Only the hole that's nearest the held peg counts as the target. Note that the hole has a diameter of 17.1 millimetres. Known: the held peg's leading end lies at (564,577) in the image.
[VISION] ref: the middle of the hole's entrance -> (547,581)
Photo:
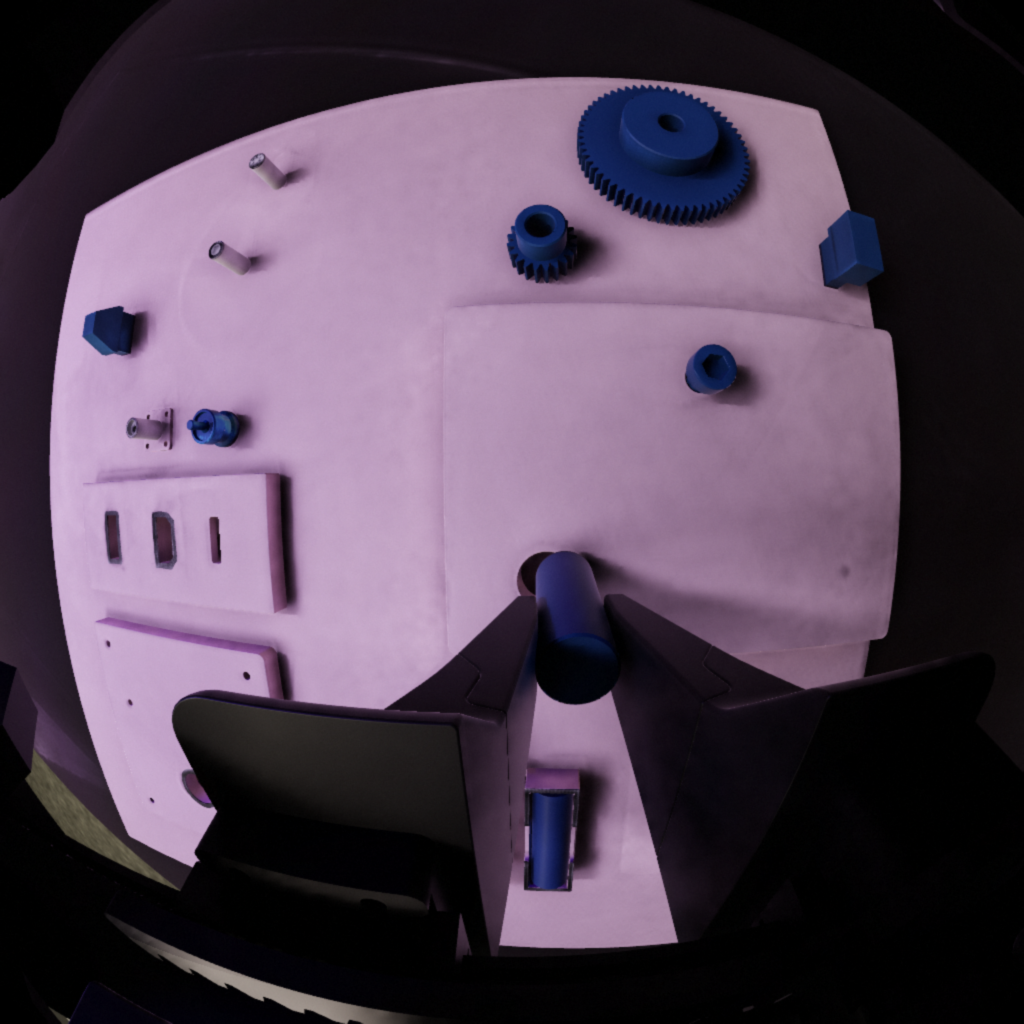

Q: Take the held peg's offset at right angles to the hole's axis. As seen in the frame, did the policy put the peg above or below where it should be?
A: Above
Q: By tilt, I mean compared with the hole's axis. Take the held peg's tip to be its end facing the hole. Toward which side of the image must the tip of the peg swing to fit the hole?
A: Right
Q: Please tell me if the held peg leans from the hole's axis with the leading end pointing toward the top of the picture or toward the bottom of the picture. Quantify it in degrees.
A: 9° up
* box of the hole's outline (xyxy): [517, 552, 576, 610]
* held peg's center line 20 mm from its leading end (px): (568,606)
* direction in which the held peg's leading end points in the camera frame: [0.05, -0.22, 0.97]
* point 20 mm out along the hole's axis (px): (545,598)
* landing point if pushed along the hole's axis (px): (564,574)
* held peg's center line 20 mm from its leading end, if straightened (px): (565,594)
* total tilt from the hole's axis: 9°
